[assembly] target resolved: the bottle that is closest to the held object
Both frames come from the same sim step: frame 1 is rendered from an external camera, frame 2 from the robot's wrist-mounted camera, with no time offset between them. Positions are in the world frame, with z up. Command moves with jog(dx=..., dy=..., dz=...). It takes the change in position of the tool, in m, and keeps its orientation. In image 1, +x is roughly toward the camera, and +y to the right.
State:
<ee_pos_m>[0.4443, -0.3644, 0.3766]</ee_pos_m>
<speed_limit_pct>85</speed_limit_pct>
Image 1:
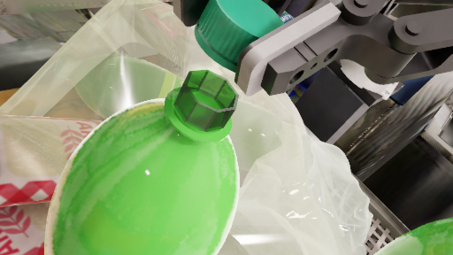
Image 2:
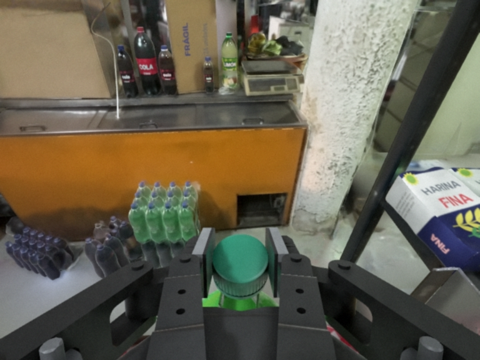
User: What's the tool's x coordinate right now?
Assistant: 0.4443
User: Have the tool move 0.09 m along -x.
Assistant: jog(dx=-0.0900, dy=0.0000, dz=0.0000)
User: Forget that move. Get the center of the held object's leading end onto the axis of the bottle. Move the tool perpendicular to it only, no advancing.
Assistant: jog(dx=-0.0021, dy=0.0022, dz=0.0000)
